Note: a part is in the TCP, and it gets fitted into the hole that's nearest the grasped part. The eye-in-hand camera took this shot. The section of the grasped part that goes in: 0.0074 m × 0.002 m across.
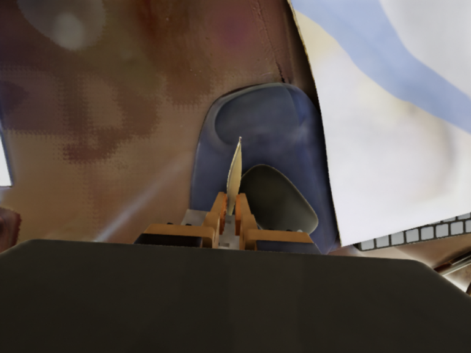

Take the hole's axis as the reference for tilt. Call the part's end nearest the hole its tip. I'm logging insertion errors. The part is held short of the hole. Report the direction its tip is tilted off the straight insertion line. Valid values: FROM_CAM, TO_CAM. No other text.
TO_CAM

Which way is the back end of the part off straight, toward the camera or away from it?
Away from the camera, by 5°.

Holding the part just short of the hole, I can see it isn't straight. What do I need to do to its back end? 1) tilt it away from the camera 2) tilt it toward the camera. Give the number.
2
